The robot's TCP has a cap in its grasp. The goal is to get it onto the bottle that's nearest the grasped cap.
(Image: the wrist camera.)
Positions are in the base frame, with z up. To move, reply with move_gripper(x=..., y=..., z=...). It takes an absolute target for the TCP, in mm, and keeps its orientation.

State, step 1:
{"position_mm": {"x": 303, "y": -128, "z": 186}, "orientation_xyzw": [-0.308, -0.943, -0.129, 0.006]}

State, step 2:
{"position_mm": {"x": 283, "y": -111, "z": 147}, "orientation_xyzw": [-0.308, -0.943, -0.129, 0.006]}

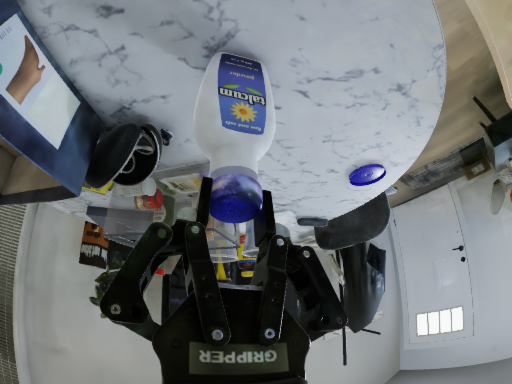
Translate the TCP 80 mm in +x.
move_gripper(x=363, y=-111, z=147)

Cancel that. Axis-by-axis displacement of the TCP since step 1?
{"x": -20, "y": 17, "z": -39}
